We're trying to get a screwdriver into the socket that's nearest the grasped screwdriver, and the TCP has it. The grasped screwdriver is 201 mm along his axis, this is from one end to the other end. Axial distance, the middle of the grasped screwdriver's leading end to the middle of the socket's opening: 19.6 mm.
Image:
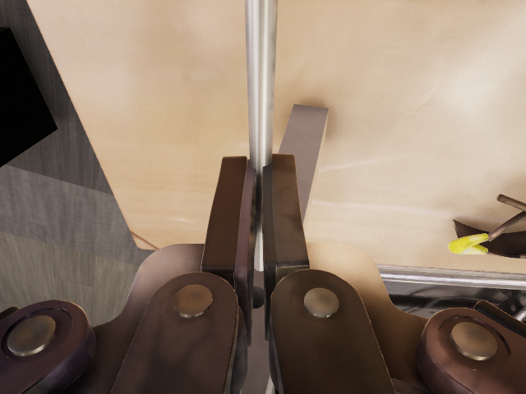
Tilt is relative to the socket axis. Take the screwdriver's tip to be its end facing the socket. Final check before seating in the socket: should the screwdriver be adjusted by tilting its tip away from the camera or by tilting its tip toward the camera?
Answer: It should be adjusted by tilting its tip 3° away from the camera.
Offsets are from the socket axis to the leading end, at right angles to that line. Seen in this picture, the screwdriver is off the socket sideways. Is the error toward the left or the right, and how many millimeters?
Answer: Toward the right, 2.8 mm
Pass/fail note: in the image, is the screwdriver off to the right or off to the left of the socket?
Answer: Off to the right
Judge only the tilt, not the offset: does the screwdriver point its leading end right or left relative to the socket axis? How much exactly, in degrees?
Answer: 1 degree left
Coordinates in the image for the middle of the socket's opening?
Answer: (254, 296)
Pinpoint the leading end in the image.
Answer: (260, 265)
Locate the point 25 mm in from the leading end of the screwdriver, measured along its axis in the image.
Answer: (258, 207)
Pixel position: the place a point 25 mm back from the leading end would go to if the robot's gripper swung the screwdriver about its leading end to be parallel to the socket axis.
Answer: (257, 212)
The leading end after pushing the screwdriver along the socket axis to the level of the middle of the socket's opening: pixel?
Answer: (262, 296)
